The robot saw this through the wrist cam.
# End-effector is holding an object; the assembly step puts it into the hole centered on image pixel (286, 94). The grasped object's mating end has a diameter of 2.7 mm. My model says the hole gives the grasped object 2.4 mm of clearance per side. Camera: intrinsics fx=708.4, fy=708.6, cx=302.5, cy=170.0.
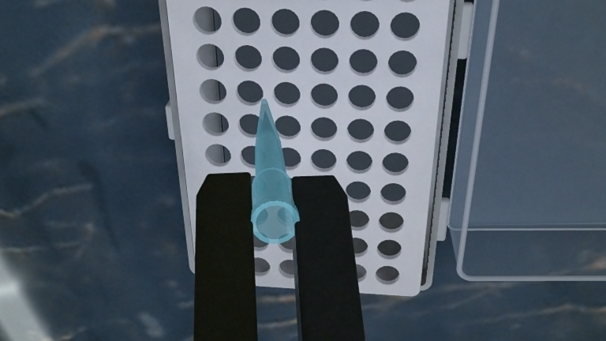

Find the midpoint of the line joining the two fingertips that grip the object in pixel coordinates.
(272, 188)
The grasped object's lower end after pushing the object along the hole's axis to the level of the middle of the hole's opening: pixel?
(266, 95)
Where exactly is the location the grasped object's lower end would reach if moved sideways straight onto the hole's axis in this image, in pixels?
(284, 100)
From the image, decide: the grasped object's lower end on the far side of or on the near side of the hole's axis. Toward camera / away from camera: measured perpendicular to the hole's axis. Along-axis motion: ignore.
far side
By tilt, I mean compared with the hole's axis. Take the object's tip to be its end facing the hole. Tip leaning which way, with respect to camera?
Away from the camera.
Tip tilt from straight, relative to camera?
10° away from the camera.
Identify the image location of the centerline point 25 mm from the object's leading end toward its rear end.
(267, 134)
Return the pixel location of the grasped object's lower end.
(264, 101)
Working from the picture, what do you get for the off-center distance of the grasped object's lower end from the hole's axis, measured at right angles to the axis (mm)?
5.8
